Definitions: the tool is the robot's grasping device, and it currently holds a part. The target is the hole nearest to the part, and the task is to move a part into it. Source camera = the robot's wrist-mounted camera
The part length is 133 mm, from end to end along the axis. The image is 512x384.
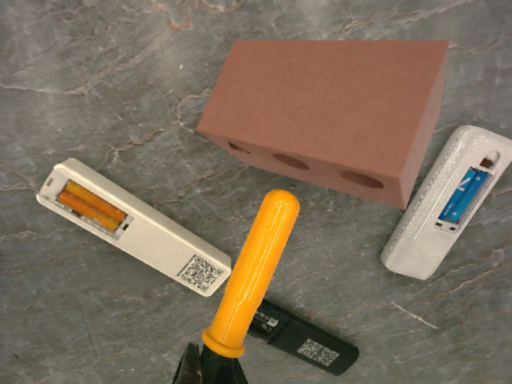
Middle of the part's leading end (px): [287, 191]
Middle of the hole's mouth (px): [290, 161]
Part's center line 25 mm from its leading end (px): [265, 242]
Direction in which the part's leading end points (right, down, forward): [0.40, -0.91, 0.10]
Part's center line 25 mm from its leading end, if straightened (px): [266, 243]
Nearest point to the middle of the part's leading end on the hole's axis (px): [280, 188]
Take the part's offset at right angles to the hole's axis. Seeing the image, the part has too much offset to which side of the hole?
The right
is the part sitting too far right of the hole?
yes
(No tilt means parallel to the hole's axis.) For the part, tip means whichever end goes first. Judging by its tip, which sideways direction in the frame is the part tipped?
Right
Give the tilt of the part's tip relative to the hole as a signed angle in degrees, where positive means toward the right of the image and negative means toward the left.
+2°
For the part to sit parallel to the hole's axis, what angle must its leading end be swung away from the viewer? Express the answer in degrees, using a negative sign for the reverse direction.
-1
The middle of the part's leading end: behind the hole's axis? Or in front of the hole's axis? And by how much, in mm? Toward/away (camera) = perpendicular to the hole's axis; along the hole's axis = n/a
2 mm behind
